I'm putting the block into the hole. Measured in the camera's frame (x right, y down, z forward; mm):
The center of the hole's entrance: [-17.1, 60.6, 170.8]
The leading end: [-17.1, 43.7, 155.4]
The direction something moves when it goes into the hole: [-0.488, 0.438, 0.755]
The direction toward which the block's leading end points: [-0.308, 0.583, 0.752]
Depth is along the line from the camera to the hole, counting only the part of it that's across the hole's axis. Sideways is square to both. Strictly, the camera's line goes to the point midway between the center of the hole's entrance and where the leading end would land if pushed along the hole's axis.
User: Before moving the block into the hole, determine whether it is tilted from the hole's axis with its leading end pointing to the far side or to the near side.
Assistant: Far side

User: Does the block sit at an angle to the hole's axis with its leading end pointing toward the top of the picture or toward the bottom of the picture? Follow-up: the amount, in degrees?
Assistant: Down, 12°

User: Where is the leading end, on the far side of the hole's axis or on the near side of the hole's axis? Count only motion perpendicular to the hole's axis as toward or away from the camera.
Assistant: Near side

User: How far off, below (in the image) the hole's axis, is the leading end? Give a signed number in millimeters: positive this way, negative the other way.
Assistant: -11.2
